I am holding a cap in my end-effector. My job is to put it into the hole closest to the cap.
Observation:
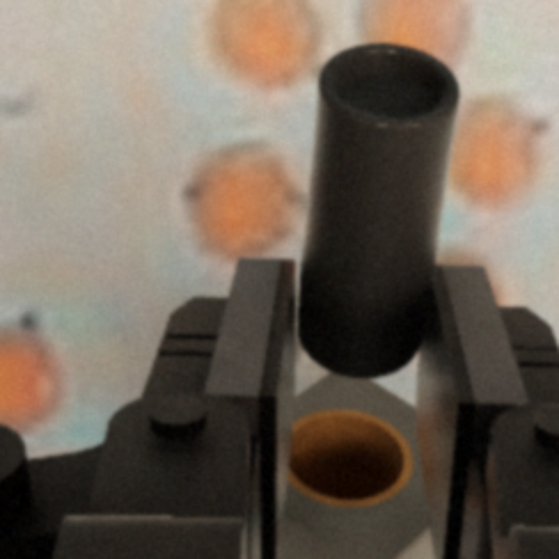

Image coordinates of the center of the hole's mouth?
(345, 456)

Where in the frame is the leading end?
(359, 330)

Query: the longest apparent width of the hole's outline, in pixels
118

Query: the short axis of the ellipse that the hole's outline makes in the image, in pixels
83

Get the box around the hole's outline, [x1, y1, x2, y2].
[286, 415, 403, 499]

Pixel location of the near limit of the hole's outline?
(339, 499)

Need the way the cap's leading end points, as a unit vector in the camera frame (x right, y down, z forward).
[-0.04, 0.60, 0.80]

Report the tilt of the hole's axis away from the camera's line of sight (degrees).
45

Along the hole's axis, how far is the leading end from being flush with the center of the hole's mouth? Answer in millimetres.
23.4 mm

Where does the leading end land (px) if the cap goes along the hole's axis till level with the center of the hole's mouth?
(341, 466)

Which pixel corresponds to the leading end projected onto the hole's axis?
(363, 321)

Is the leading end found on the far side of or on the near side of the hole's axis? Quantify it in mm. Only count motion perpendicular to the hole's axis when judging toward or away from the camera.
2.0 mm to the near side

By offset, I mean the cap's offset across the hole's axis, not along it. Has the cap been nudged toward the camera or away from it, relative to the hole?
Toward it

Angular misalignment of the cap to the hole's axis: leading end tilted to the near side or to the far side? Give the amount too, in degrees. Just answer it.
10° to the far side

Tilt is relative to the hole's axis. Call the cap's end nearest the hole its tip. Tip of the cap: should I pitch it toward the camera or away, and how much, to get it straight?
Toward, 10°
